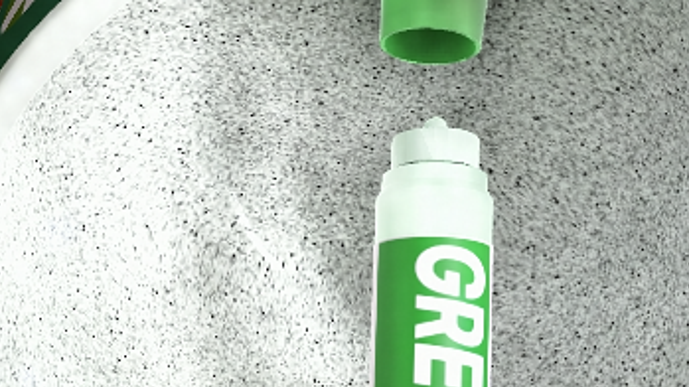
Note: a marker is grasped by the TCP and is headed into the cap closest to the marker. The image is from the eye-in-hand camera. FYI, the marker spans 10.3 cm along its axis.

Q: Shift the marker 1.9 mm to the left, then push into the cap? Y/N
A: No. Swing the marker's back end 4 degrees to the left, pivoting on its leading end. Then make that move, and slide it straight in.
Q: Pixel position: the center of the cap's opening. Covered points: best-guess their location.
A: (429,46)
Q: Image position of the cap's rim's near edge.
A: (431,28)
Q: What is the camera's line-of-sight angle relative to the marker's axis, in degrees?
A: 71
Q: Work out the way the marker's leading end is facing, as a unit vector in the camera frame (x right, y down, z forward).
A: [0.05, -0.99, 0.12]
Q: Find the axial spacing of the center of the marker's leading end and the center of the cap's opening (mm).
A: 11.6
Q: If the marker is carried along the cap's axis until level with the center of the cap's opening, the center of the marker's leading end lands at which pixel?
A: (442,46)
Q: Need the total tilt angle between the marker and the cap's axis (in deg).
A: 4
